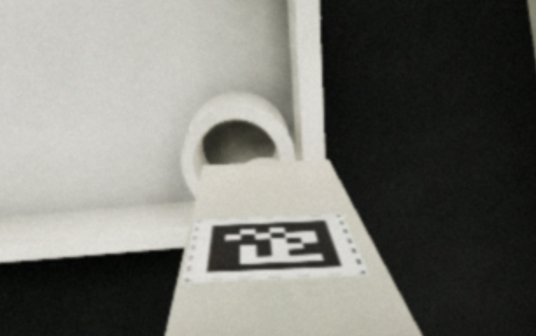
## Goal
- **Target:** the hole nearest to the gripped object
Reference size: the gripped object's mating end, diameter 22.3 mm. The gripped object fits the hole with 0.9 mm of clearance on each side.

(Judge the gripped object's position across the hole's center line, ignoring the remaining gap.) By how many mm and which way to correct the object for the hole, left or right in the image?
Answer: 7.5 mm left
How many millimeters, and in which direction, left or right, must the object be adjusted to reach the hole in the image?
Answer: 7.5 mm, left
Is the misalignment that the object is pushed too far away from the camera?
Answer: Yes
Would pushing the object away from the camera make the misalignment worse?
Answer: Yes
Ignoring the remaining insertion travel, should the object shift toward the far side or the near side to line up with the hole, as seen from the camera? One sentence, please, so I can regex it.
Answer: It should shift toward the near side.
